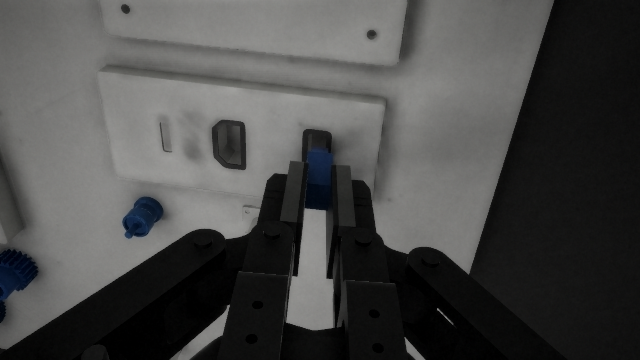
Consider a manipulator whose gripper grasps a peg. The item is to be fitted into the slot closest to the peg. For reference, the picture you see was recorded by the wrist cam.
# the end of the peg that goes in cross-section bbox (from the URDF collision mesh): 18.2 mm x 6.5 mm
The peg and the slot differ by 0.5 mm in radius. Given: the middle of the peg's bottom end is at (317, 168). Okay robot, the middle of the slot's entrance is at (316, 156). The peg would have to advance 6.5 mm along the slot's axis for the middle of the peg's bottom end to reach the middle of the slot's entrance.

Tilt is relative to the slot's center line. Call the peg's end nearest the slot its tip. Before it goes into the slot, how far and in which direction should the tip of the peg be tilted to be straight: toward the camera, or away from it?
11° toward the camera

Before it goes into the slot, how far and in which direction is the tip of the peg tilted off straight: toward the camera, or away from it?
11° away from the camera

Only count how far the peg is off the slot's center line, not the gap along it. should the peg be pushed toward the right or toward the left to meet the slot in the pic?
toward the left

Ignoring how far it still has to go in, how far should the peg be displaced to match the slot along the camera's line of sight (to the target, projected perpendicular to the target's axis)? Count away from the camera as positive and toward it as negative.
-1 mm

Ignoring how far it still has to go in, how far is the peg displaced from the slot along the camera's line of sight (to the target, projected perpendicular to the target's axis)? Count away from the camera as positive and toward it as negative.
+1 mm

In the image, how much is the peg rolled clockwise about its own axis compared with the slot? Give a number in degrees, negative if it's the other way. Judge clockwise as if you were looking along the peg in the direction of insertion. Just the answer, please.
2
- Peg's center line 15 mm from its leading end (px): (317, 183)
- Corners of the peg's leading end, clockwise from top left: (311, 146), (328, 147), (323, 189), (307, 188)
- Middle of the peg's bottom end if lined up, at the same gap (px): (313, 163)
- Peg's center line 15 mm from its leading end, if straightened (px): (311, 188)
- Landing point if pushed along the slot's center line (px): (320, 160)
